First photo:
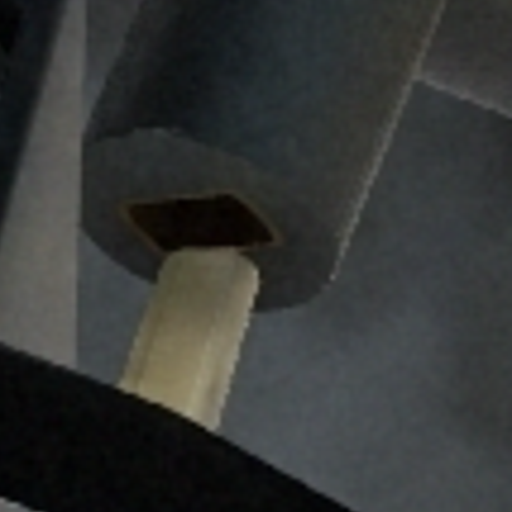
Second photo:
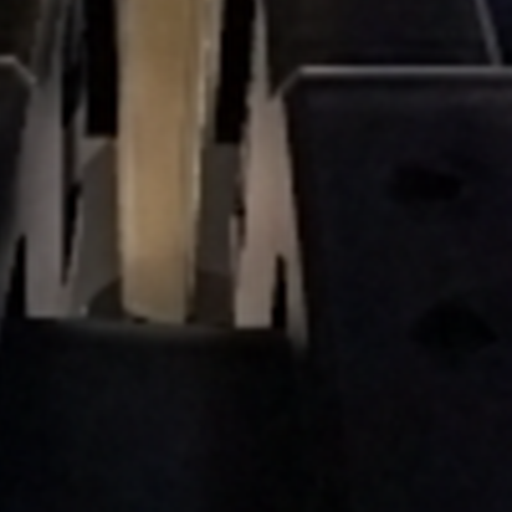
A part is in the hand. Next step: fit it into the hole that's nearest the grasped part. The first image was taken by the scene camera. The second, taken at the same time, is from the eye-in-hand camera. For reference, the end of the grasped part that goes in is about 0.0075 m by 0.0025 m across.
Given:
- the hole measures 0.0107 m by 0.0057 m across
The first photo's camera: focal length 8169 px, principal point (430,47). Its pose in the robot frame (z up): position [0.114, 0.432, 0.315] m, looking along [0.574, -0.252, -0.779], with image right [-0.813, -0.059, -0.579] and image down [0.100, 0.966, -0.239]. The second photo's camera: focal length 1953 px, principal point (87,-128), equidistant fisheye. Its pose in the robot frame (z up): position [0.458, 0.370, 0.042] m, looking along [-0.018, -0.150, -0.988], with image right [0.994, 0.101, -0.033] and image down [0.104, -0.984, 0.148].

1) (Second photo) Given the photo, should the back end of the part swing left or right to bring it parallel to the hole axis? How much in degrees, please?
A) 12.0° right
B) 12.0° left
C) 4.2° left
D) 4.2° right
D

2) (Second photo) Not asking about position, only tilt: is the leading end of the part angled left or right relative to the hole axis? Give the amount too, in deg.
right, 4.2°

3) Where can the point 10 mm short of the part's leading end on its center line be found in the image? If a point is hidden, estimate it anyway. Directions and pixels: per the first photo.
(179,365)

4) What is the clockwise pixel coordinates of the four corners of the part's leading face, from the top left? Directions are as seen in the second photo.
(126,295), (192,313), (184,330), (117,312)

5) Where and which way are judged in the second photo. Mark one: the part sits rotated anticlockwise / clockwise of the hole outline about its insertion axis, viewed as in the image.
clockwise

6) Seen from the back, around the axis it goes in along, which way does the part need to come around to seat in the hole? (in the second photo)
Counterclockwise

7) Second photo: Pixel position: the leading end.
(155,313)

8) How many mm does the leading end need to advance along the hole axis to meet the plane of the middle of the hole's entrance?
3.6 mm

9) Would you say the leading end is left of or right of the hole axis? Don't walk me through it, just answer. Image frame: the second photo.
left

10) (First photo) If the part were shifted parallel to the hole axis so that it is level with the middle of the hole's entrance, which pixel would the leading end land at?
(232,219)

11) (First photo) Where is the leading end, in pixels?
(216,258)

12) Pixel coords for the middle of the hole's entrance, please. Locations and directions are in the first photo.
(199,223)

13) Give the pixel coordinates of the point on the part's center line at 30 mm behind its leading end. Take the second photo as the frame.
(164,83)

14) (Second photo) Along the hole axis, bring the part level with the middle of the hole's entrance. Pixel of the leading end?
(151,337)

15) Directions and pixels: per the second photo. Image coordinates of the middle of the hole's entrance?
(181,339)
